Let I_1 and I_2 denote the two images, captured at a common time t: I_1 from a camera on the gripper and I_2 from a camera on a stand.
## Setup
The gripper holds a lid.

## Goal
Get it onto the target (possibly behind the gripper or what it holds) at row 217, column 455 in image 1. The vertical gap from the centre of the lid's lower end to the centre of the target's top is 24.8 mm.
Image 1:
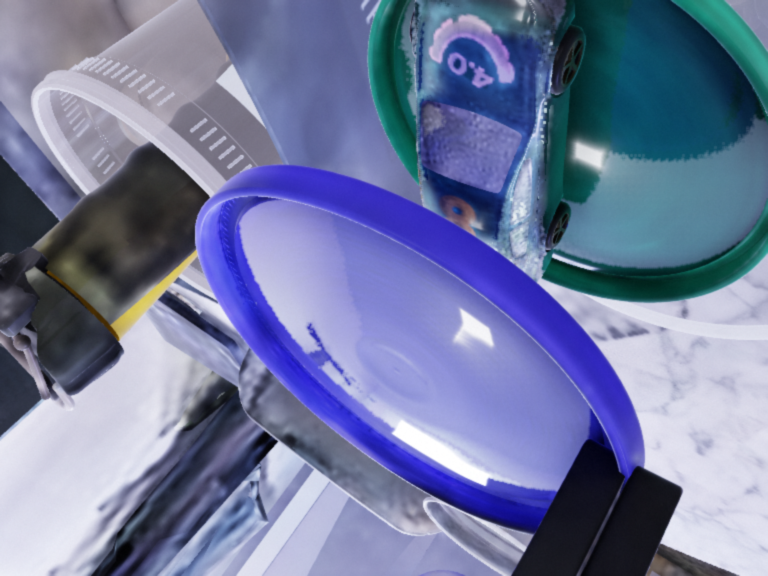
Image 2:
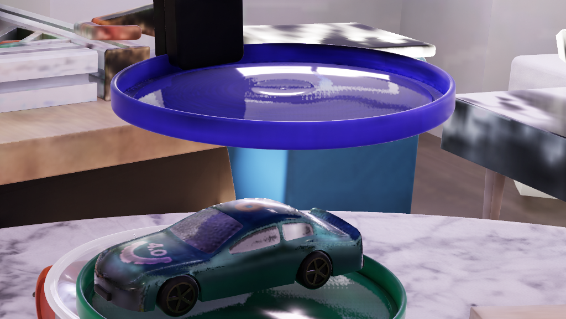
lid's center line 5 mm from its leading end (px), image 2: (282, 85)
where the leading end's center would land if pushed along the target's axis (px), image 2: (276, 196)

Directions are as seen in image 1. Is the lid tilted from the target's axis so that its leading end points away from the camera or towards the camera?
away

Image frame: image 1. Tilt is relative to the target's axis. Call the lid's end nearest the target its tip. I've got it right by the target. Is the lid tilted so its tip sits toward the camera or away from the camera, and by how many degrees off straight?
Tip away from the camera, 3.8°
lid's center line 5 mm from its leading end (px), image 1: (393, 374)
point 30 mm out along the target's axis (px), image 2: (265, 90)
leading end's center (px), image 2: (282, 104)
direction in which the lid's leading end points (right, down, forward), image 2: [-0.01, 0.95, 0.30]
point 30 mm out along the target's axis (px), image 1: (362, 338)
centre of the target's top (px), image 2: (257, 206)
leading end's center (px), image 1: (409, 353)
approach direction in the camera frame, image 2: [-0.07, 0.96, 0.27]
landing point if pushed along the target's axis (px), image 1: (479, 256)
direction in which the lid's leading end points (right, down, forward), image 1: [0.56, -0.69, 0.46]

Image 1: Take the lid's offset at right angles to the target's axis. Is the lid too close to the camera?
No.
